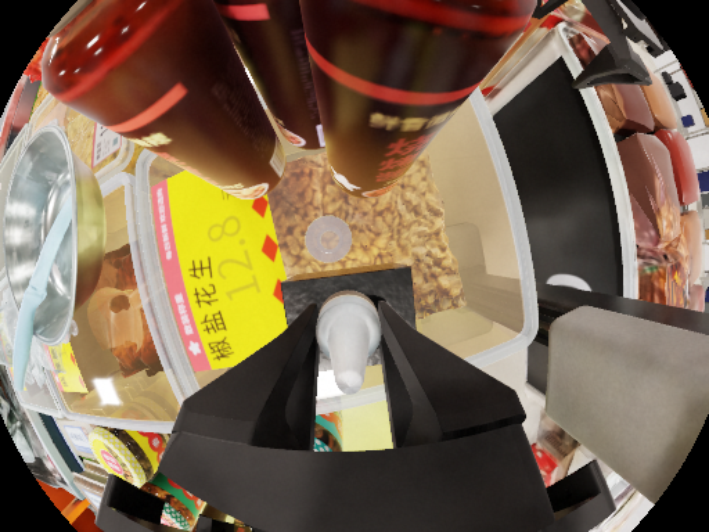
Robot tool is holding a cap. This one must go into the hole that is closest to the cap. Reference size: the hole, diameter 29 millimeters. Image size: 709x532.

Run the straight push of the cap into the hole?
No. Swing the cap's back end 4° toward the top of the picture, pivoting on its leading end. Move the cap 9.5 mm right and 3.5 mm toward the bottom of the picture. Then slide it straight in.
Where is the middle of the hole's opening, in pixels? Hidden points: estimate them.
(367, 323)
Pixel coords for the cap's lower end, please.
(348, 318)
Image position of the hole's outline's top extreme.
(367, 294)
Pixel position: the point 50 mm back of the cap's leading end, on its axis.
(350, 371)
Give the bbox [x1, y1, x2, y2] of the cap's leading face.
[318, 289, 377, 345]
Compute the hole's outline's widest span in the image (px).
59 px
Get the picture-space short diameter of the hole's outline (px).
56 px
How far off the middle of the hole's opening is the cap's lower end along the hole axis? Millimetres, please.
3.2 mm
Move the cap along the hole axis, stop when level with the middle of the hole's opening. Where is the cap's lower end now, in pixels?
(348, 316)
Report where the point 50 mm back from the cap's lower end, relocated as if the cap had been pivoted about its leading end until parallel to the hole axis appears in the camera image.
(350, 360)
